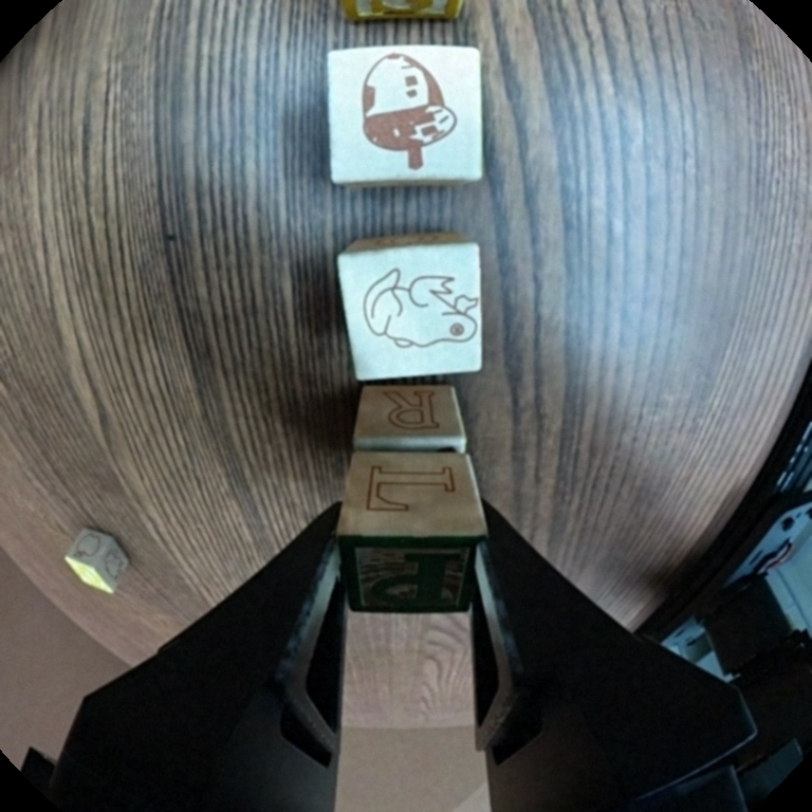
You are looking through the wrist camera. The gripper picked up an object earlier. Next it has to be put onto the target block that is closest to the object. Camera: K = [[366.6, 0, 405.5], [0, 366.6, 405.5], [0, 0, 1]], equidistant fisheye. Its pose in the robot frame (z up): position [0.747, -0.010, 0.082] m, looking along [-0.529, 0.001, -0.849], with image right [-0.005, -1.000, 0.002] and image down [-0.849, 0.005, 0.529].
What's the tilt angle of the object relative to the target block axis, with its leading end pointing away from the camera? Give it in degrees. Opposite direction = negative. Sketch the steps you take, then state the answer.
If it were straight, the object would be seen about 46° from end-on
It's seen about 41° from end-on
Its back end leans 46 - 41 = 5° closer to the camera, so its leading end points farther from the camera
Answer: 5

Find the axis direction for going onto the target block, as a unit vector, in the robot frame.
[0.00, 0.00, -1.00]

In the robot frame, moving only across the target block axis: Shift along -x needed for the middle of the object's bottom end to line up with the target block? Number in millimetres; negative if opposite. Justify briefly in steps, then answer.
Move right ≈ -0.2 mm, along [0.01, -1.00, 0.00]
Move farther from the camera ≈ -1.8 mm, along [-1.00, -0.01, 0.00]
x: -0.2 × 0.01 + -1.8 × -1.0 = 1.8 mm
Answer: -1.8

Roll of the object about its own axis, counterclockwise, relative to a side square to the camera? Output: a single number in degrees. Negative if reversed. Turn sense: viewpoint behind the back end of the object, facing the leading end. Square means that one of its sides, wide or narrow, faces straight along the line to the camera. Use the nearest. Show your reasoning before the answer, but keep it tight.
Across its leading end, its midline runs from [356, 493] to [463, 494]
Square to the camera, that would run from [356, 494] to [463, 493]
So it's rolled about 2° clockwise
Answer: -2

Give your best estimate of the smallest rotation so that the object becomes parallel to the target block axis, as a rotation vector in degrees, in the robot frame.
[0, -5, 0]

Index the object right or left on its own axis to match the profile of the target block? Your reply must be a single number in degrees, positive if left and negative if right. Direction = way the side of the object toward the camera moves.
1

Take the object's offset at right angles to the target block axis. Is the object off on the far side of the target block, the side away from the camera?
Yes

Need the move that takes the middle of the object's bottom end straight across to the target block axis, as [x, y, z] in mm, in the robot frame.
[1.8, 0.2, 0.0]
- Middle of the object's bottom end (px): [410, 494]
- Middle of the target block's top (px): [409, 482]
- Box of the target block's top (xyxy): [351, 439, 467, 516]
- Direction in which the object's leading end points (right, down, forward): [0.00, -0.45, 0.89]
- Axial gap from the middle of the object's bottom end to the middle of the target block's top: 3.2 mm
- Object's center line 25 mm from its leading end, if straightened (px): [411, 570]
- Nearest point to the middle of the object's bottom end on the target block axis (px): [409, 490]
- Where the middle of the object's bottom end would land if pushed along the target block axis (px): [409, 486]
